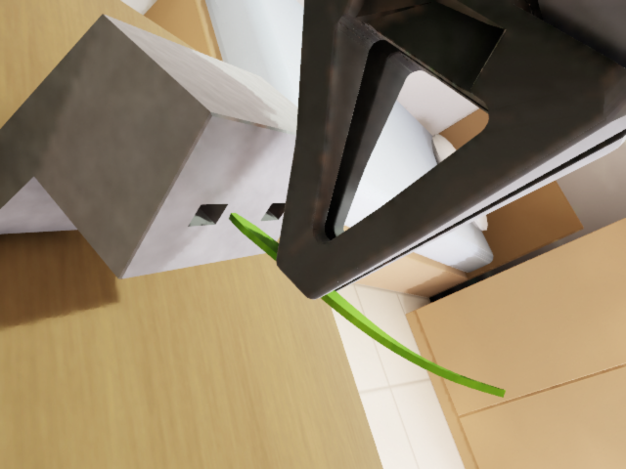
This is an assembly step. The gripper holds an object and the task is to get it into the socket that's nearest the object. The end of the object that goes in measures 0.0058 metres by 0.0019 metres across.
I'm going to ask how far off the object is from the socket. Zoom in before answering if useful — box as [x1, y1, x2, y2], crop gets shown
[160, 150, 300, 290]
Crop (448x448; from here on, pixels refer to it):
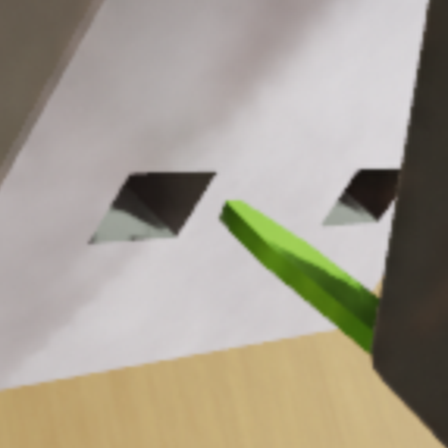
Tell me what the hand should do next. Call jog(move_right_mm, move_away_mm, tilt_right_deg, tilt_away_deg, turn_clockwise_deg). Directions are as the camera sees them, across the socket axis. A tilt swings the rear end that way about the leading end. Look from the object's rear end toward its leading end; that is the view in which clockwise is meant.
jog(-4.5, -2.9, -6, 4, 2)
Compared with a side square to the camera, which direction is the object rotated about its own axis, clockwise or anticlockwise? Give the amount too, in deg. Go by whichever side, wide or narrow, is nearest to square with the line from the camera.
Anticlockwise, 26.6°
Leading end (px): (229, 209)
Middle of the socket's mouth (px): (154, 206)
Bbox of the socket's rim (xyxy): [87, 171, 217, 244]
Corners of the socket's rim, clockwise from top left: (129, 172), (217, 171), (176, 237), (87, 244)
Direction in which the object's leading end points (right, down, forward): [-0.74, -0.55, 0.38]
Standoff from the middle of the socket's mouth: 3.7 mm
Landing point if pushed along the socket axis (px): (203, 183)
